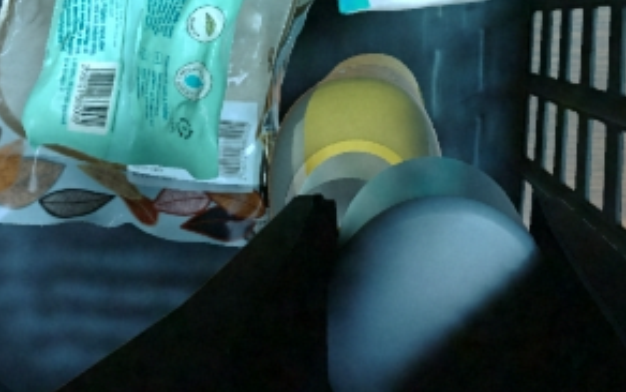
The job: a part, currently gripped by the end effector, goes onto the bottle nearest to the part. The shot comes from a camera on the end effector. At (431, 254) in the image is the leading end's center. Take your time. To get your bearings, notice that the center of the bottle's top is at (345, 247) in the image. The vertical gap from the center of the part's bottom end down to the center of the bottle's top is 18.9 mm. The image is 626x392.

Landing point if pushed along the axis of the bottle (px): (425, 219)

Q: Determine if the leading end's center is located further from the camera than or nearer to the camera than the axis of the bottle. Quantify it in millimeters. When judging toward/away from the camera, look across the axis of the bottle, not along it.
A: Nearer, 5.6 mm

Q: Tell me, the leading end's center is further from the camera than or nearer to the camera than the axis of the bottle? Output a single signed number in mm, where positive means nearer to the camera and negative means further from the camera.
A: 5.6

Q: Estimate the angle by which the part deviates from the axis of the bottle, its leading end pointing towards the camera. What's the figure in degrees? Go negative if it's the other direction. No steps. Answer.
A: -1

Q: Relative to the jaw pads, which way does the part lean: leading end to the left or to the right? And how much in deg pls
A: Left, 1°
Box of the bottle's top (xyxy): [277, 178, 411, 317]
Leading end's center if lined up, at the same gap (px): (336, 287)
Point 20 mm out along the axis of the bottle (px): (335, 290)

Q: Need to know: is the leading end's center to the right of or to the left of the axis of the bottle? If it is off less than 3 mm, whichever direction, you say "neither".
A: Right

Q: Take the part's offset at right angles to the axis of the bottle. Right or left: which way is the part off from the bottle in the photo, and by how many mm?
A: Right, 15.6 mm
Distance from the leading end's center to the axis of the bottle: 16.6 mm
